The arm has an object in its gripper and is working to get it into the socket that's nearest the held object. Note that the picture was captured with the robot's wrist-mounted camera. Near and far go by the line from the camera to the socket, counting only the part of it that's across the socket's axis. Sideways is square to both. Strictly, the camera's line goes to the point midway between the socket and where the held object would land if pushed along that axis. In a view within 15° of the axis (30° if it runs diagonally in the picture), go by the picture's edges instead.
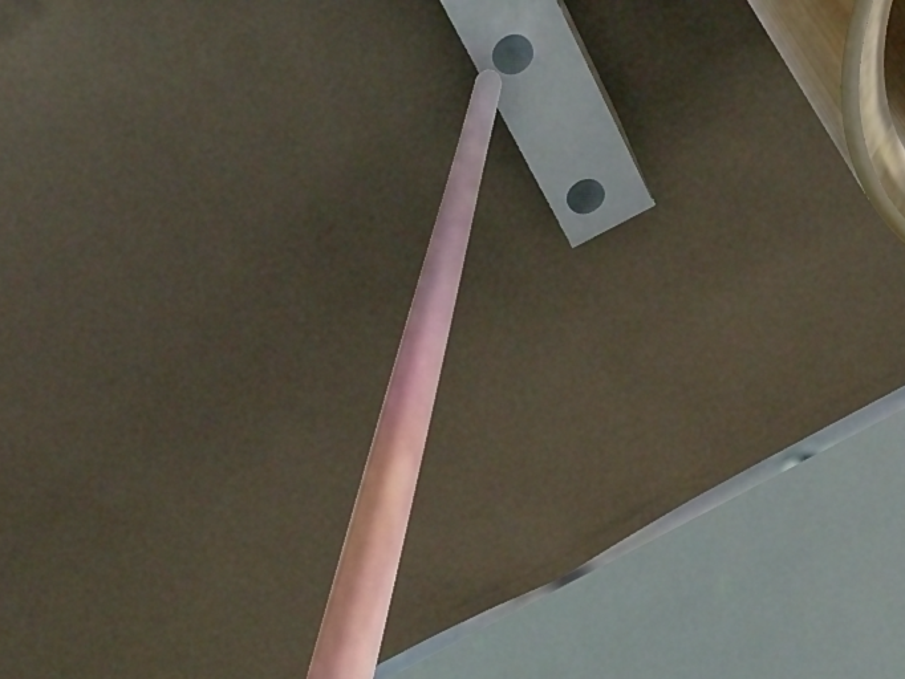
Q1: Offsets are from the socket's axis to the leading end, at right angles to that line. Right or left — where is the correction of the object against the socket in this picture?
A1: Right
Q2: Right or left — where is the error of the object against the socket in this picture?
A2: Left
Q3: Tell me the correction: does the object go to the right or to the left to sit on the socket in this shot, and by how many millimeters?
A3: To the right, 5 millimeters
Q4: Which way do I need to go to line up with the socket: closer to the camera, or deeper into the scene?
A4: Closer to the camera.
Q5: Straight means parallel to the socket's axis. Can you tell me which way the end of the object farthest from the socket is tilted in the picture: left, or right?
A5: Left
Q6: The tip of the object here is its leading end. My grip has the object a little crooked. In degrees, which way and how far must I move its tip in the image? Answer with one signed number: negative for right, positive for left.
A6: 14°
